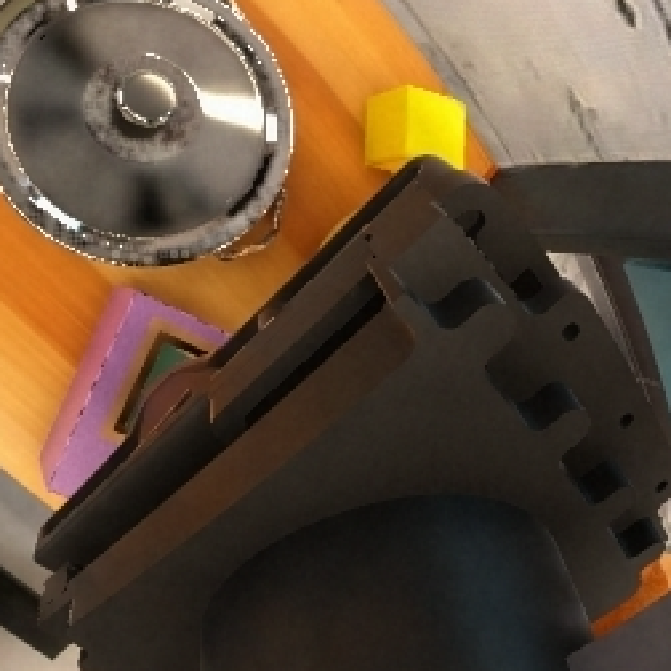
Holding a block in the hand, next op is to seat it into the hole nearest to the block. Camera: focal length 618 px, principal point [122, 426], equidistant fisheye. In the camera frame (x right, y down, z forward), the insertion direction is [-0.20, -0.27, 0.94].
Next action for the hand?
It's lined up and straight, so guide it straight in.
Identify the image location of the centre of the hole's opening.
[183, 401]
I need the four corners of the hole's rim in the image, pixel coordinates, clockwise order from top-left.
[159, 329], [251, 373], [205, 467], [112, 430]
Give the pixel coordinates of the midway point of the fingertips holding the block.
[197, 403]
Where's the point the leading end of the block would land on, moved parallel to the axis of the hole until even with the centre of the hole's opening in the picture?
[183, 400]
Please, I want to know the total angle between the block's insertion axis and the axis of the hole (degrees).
1
